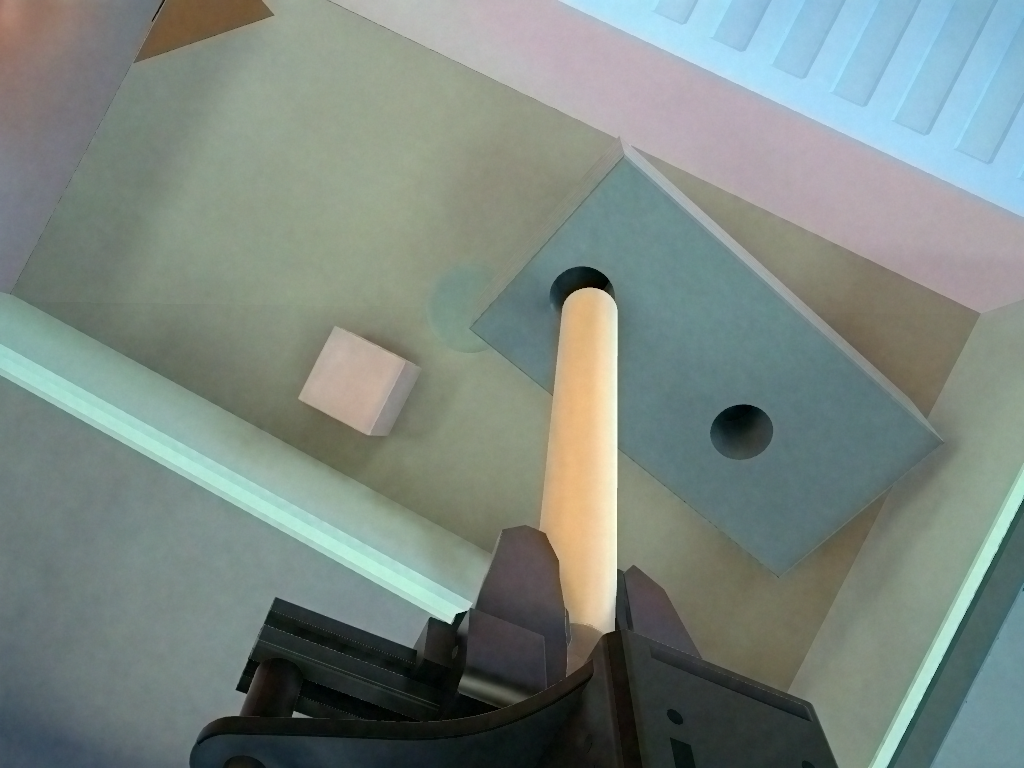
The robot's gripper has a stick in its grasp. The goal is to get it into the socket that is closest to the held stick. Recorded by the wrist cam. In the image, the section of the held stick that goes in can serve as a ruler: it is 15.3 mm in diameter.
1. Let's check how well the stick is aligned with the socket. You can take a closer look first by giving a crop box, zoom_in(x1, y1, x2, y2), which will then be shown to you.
zoom_in(490, 210, 710, 430)
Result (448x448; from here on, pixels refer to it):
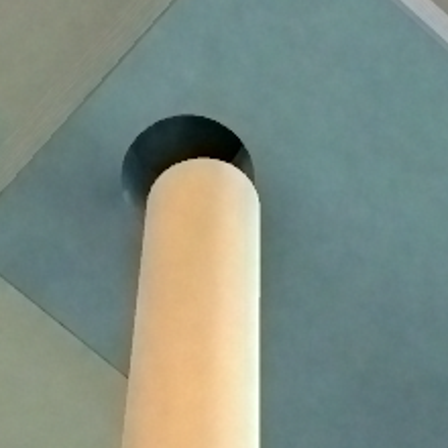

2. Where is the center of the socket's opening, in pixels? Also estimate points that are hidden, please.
[187, 178]

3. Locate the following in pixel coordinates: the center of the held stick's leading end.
[203, 206]

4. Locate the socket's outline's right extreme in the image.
[254, 175]

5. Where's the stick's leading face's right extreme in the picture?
[259, 204]

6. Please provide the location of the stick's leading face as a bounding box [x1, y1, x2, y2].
[147, 156, 259, 254]

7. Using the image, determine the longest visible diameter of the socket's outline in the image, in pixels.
134 px

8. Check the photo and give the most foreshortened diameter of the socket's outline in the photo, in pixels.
126 px

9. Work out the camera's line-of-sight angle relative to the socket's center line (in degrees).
18.5°

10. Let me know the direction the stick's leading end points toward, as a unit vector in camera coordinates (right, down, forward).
[0.09, -0.56, 0.82]

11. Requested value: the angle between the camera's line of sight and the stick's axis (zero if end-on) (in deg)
29.6°

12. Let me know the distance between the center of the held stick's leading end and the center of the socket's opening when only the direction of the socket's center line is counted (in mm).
7 mm

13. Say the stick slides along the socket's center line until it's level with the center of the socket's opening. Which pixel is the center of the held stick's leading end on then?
[202, 188]

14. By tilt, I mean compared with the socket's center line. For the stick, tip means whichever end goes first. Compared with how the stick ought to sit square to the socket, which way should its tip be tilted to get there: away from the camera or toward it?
Away from the camera

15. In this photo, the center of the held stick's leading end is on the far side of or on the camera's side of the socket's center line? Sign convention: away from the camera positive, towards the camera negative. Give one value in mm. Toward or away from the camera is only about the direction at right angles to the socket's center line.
1
